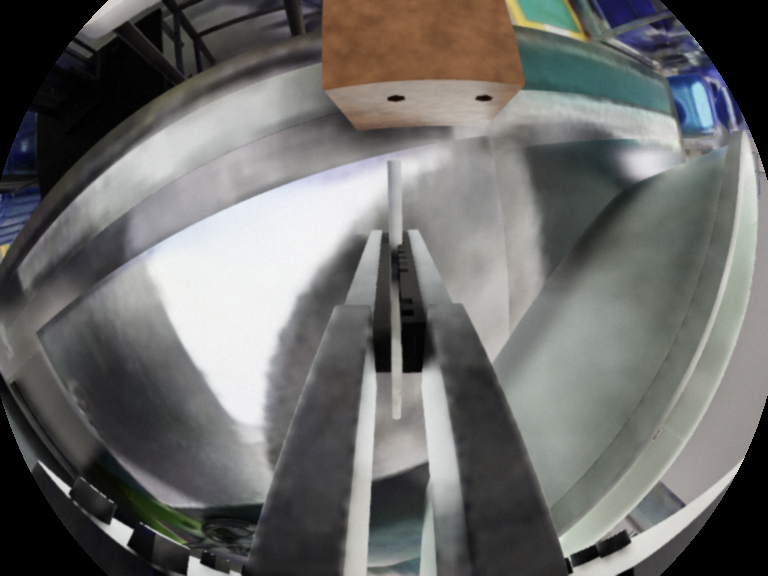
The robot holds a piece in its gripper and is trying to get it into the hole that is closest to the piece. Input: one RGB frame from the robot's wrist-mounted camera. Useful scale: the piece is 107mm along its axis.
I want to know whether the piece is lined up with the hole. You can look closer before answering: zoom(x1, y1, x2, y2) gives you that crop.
zoom(290, 40, 500, 250)
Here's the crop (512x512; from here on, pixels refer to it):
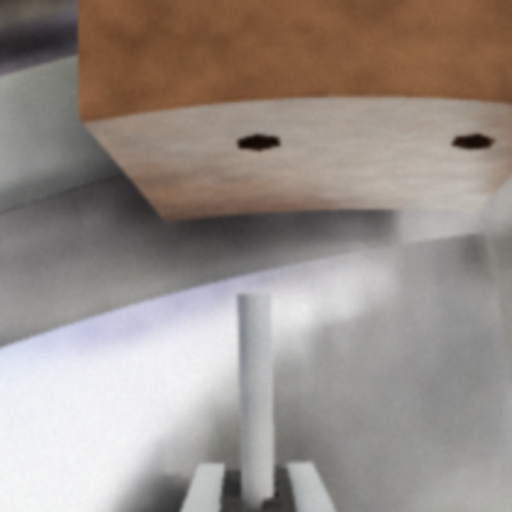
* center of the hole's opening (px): (258, 142)
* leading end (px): (254, 293)
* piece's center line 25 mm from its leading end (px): (258, 498)
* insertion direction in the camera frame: [-0.06, -0.96, -0.29]
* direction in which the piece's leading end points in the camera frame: [-0.03, -0.89, -0.45]

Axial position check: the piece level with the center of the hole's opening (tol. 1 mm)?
no
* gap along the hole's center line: 18.2 mm
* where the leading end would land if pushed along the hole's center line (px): (244, 149)

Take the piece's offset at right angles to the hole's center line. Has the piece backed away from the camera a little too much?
Yes

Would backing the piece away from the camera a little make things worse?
Yes

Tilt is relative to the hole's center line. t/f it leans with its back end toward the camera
false
